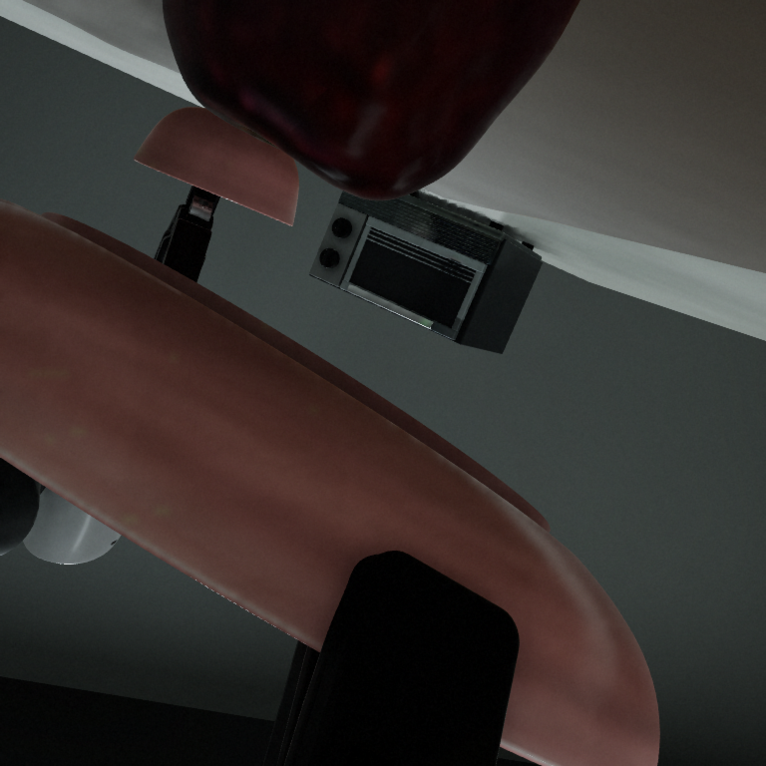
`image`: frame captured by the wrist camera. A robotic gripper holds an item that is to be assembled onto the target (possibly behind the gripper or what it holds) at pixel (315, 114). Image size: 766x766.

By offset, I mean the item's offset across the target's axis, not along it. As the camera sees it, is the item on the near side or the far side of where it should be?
the far side
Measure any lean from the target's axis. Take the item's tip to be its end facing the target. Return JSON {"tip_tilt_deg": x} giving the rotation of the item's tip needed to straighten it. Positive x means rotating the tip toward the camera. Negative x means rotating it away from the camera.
{"tip_tilt_deg": 14}
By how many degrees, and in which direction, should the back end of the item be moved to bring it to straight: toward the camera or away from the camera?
14°, away from the camera
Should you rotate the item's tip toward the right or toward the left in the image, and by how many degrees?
Toward the left, 10°
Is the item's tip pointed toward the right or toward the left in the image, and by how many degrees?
Toward the right, 10°
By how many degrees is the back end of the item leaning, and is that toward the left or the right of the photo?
10°, toward the left.
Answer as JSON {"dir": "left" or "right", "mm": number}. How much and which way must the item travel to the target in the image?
{"dir": "left", "mm": 16.8}
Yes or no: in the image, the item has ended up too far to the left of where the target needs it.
No
